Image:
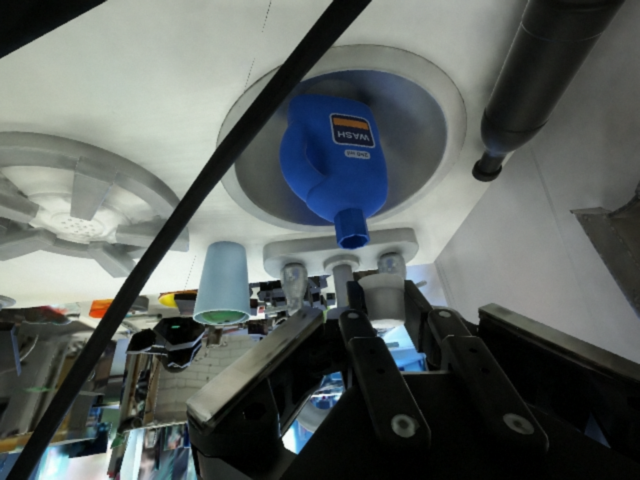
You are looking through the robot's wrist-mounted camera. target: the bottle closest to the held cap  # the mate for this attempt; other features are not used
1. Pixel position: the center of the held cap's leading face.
(380, 282)

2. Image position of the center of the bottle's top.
(353, 242)

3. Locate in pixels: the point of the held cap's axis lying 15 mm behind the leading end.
(382, 308)

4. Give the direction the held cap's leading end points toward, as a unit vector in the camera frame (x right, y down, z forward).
[0.00, -0.87, 0.49]

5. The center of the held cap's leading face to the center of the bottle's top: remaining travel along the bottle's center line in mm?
29.1 mm

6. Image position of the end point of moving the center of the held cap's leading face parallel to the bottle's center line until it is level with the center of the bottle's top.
(370, 236)

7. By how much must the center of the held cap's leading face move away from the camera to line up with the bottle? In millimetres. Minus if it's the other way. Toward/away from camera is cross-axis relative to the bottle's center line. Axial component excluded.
+3.0

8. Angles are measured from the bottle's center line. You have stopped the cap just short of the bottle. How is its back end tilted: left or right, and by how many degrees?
Left, 6°

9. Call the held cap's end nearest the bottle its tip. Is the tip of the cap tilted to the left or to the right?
The tip is tilted to the right.
